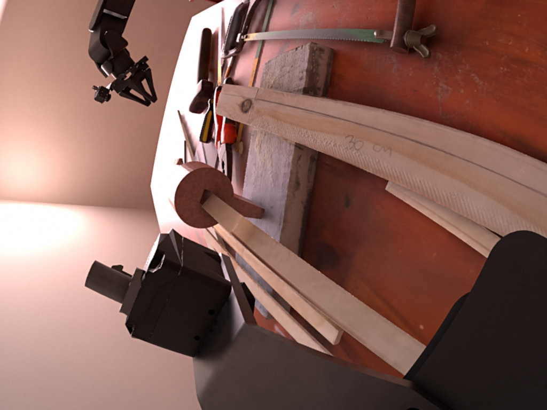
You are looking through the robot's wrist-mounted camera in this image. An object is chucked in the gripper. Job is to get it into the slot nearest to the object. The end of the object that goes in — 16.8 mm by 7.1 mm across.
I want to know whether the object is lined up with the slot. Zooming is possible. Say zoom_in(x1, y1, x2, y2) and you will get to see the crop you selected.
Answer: zoom_in(150, 140, 250, 240)
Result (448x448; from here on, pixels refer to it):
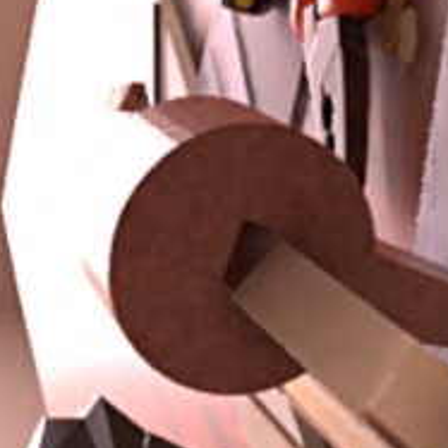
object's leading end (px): (263, 274)
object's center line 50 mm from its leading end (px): (377, 370)
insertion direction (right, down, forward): [-0.51, -0.28, 0.81]
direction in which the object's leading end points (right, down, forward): [-0.60, -0.36, 0.72]
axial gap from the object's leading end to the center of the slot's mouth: 1 mm
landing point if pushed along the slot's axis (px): (262, 273)
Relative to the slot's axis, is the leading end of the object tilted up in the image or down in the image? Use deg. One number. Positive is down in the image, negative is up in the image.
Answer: -6
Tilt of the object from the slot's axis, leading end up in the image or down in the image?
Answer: up
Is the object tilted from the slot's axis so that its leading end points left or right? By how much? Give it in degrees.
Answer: left, 6 deg
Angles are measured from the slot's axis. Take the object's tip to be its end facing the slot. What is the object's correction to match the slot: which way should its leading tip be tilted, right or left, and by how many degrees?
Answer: Right, 6 degrees
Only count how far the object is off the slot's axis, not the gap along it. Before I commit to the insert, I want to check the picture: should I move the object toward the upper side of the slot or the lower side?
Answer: Move it toward the upper side in the picture.
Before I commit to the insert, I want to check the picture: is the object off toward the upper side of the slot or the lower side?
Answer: It's off toward the lower side in the picture.
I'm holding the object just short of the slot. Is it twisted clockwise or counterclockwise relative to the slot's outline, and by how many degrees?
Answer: Clockwise, 28 degrees.
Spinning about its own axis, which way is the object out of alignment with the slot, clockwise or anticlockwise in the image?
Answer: It's out clockwise.
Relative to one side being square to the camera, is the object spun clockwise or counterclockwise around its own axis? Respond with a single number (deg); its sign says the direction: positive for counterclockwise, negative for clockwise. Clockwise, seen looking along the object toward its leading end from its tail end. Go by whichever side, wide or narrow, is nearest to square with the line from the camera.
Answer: -4
